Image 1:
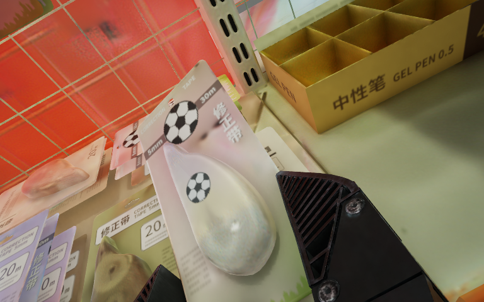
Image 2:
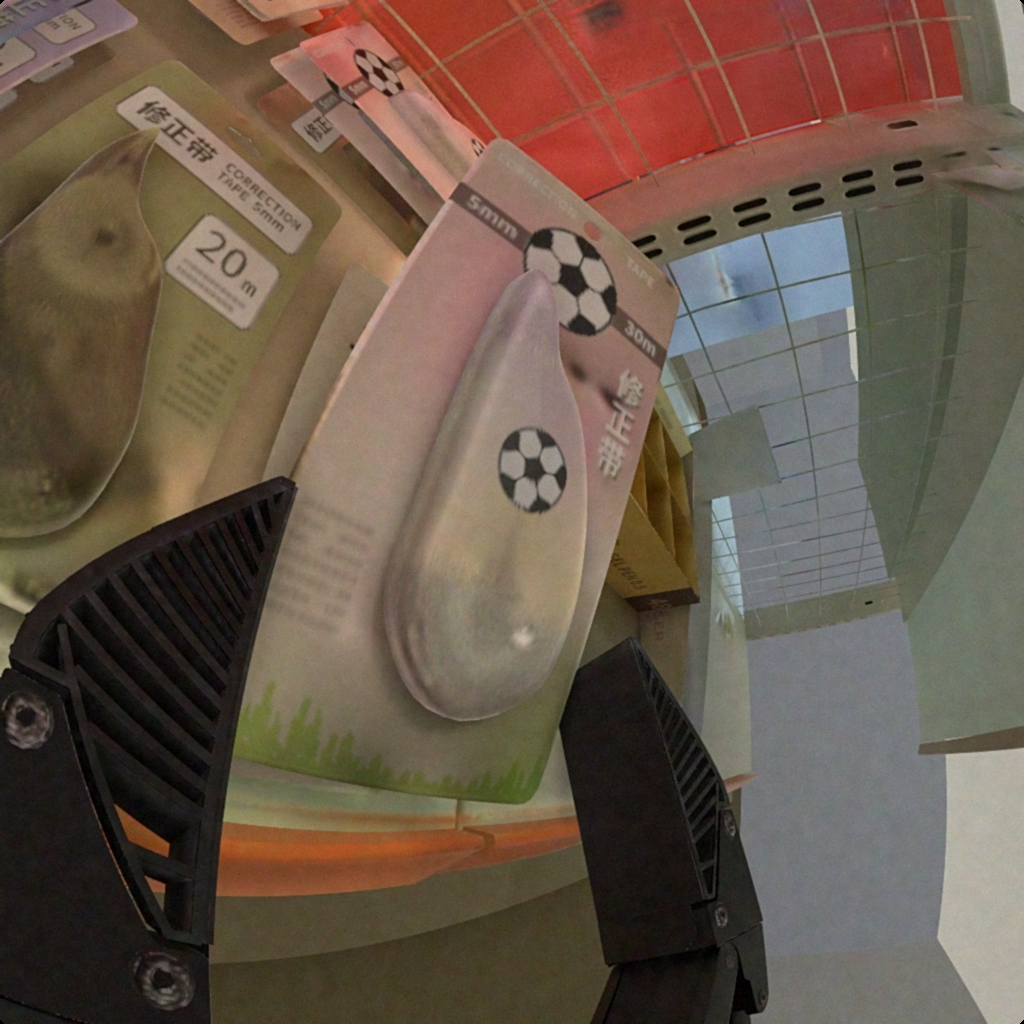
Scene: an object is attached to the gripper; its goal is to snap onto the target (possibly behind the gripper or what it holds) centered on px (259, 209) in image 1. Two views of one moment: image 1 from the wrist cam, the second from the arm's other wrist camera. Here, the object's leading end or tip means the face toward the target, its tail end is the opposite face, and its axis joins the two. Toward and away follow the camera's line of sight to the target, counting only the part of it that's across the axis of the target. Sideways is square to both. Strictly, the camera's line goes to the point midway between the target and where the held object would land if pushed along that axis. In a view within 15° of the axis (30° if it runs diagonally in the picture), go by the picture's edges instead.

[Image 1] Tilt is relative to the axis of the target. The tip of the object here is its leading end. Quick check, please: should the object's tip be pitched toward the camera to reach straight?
Yes
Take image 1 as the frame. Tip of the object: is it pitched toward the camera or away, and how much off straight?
Away, 15°
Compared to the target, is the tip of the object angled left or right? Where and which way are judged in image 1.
Right.
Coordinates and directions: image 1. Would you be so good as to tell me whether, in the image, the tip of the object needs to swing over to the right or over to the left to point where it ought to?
It needs to swing 20° over to the left.
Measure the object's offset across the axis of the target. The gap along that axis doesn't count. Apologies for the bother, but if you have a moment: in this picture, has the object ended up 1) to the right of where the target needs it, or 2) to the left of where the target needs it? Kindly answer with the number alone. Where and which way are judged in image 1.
2
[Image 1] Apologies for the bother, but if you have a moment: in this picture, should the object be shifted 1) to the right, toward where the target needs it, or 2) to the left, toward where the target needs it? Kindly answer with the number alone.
1
